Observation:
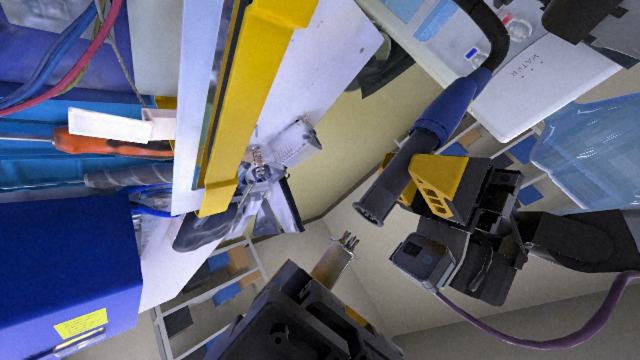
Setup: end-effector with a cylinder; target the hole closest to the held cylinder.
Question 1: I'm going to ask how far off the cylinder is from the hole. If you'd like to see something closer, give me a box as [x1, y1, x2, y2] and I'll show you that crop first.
[280, 190, 400, 310]
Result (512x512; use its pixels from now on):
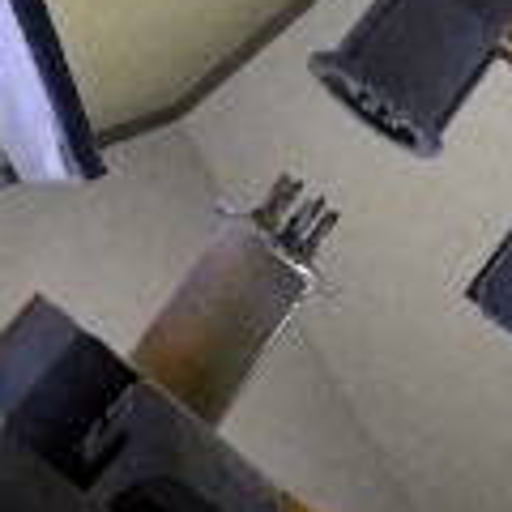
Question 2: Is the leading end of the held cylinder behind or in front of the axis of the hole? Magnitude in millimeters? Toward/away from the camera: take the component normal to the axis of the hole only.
Can't tell exactly from this view: somewhere between 2.0 mm behind and 18.0 mm behind. I'd look again from closer, or from another side.
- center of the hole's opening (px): (369, 110)
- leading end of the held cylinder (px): (311, 193)
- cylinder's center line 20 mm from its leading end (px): (252, 277)
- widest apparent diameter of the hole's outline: 115 px
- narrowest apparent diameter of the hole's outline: 24 px
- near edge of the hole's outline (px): (377, 99)
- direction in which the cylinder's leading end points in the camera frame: [0.62, -0.74, 0.27]
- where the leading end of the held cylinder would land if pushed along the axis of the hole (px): (365, 123)
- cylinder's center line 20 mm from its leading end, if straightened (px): (249, 275)
